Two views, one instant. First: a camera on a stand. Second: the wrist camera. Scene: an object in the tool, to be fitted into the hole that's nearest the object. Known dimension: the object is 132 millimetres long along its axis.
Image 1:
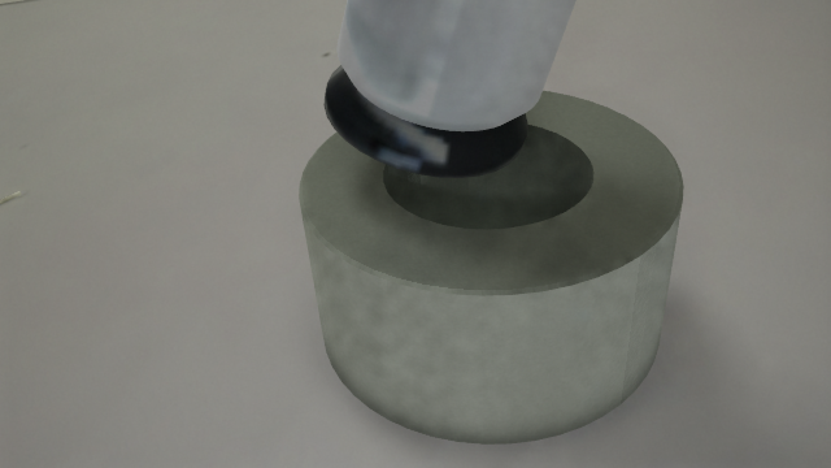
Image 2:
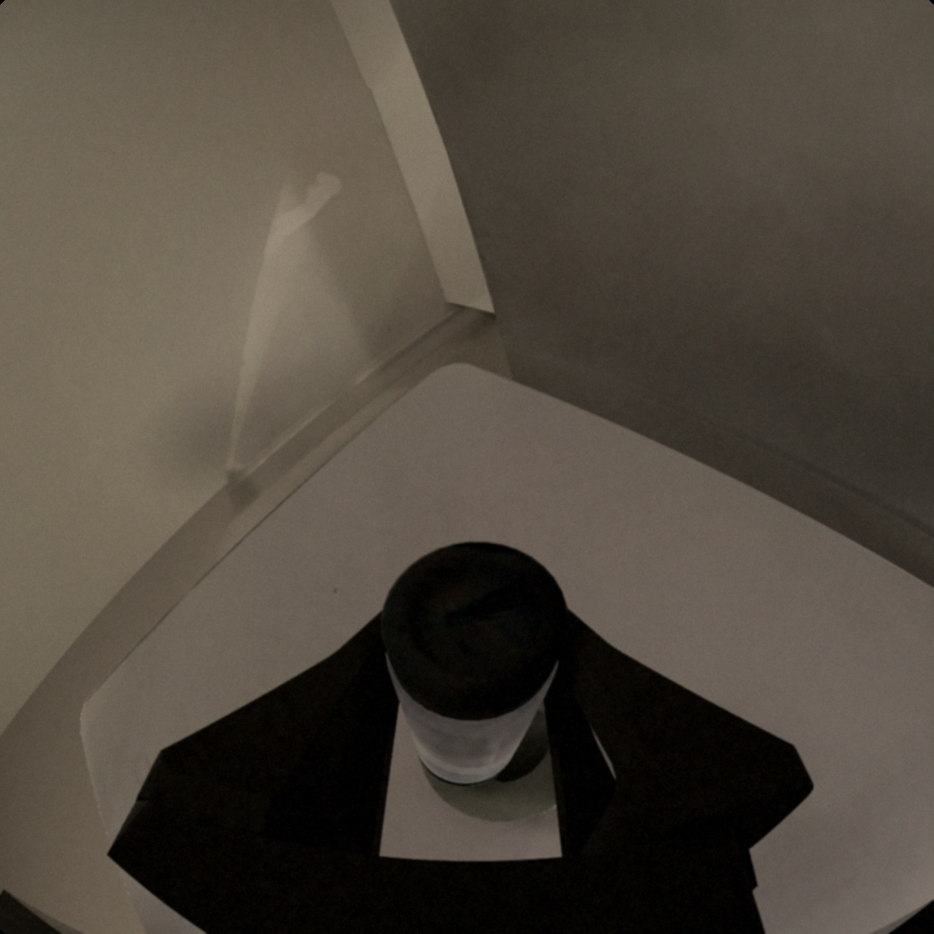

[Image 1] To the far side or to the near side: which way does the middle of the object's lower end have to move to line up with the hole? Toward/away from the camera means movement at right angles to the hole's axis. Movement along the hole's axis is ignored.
near side
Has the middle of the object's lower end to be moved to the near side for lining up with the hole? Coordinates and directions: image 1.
yes
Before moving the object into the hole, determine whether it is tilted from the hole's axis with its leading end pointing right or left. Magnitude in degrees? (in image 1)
15° left
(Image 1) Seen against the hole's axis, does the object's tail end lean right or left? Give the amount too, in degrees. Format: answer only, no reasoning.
15° right
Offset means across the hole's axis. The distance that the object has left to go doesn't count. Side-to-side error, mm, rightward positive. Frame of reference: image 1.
-13 mm
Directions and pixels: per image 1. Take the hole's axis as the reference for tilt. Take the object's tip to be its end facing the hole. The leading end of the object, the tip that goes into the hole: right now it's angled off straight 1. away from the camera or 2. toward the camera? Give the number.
1
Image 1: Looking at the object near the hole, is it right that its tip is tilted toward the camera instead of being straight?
No
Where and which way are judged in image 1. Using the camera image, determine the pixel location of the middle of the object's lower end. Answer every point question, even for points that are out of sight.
(425, 115)
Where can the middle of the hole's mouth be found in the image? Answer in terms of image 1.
(487, 170)
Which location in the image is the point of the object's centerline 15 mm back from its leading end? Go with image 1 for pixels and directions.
(440, 54)
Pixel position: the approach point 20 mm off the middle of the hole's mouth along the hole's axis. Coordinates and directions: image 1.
(486, 86)
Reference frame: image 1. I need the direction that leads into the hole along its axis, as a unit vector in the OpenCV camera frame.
[0.06, 0.80, 0.59]
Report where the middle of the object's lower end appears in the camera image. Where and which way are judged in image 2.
(465, 740)
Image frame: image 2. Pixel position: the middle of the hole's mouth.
(501, 736)
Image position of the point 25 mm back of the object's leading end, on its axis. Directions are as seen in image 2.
(464, 729)
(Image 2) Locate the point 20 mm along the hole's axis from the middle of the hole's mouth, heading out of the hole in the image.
(490, 731)
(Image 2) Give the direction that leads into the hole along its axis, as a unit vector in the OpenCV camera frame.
[0.29, 0.64, 0.72]
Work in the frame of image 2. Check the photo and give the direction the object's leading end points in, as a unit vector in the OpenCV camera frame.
[0.02, 0.71, 0.71]
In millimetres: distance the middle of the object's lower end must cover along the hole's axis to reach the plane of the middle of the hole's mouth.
12 mm
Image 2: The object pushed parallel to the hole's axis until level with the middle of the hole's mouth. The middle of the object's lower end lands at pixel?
(473, 743)
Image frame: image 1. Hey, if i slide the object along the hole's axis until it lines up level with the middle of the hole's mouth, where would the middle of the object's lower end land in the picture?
(428, 162)
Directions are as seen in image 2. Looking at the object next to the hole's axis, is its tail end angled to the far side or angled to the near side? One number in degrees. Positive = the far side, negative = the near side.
-12
